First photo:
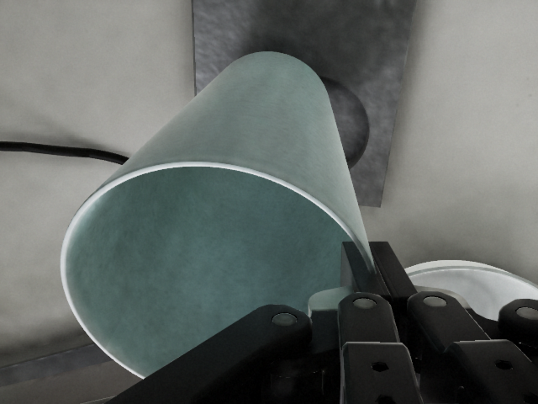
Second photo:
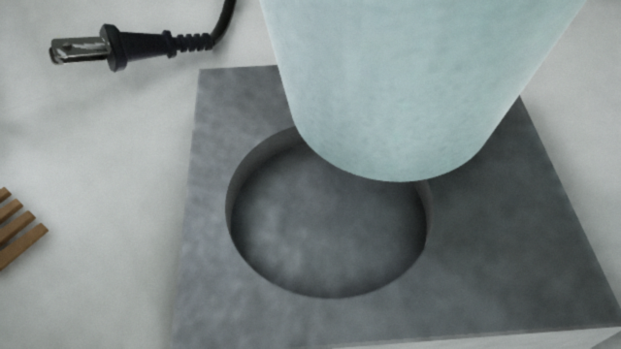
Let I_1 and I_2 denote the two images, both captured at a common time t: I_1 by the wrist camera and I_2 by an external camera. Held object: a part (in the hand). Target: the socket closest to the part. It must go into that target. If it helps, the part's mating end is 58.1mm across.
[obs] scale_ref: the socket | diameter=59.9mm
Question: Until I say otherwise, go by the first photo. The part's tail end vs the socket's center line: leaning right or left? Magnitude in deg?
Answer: 1 degree right
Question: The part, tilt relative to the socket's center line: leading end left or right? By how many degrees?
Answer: 1 degree left
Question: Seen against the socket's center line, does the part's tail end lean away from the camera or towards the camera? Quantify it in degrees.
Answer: 1 degree away
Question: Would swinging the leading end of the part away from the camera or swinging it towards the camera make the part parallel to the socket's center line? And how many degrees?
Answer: 1 degree away
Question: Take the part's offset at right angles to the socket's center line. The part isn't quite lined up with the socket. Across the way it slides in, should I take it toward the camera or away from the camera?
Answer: away
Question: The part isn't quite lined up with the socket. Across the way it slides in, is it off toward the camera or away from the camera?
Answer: toward
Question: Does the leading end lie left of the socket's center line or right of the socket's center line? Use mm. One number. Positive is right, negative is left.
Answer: -21.2
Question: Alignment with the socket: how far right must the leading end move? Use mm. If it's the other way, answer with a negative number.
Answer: 21.2
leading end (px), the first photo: [270, 108]
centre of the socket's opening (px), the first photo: [309, 131]
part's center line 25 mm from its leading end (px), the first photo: [263, 132]
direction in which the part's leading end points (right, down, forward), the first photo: [0.12, -0.55, 0.83]
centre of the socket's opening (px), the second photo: [328, 198]
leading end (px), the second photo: [389, 103]
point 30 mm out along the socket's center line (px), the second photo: [331, 129]
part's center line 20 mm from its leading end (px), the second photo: [398, 47]
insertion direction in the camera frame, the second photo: [0.01, 0.58, 0.81]
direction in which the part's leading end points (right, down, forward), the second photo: [0.02, 0.58, 0.82]
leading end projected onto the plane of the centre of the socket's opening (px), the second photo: [382, 144]
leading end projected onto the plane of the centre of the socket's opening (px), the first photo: [274, 94]
